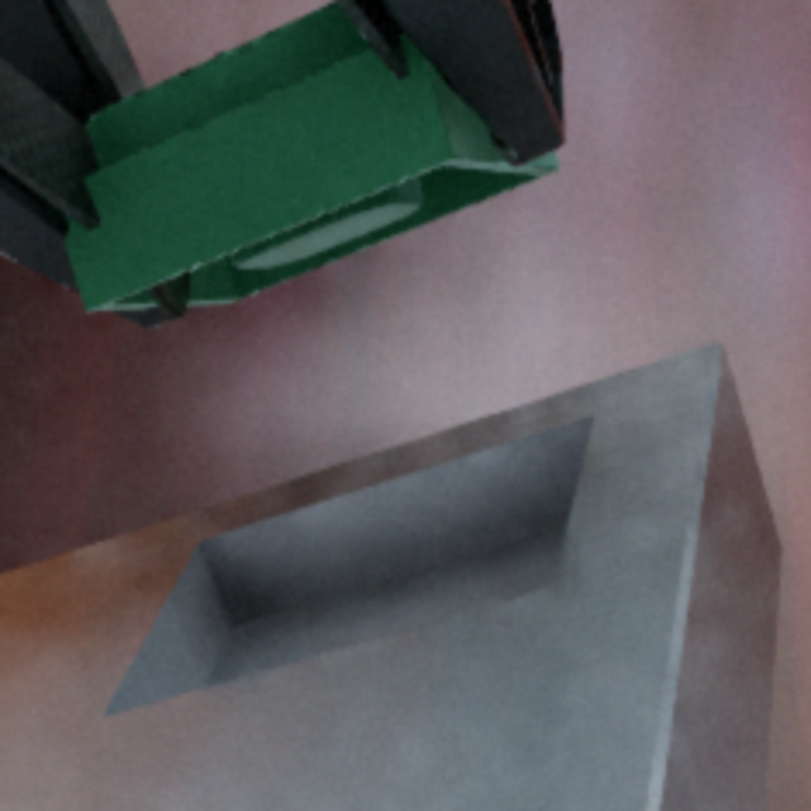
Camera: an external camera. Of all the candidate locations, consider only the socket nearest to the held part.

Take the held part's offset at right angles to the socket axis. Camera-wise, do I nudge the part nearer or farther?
nearer
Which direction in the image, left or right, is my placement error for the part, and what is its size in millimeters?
Right, 7 mm
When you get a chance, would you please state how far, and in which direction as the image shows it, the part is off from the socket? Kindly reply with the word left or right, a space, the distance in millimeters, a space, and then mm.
right 7 mm
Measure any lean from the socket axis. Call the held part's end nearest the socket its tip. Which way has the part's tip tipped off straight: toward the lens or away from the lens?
Toward the lens, by 18°.
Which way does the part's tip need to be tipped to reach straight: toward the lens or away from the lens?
Away from the lens, by 18°.
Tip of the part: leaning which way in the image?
Left
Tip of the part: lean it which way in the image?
Right
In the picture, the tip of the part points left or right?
left
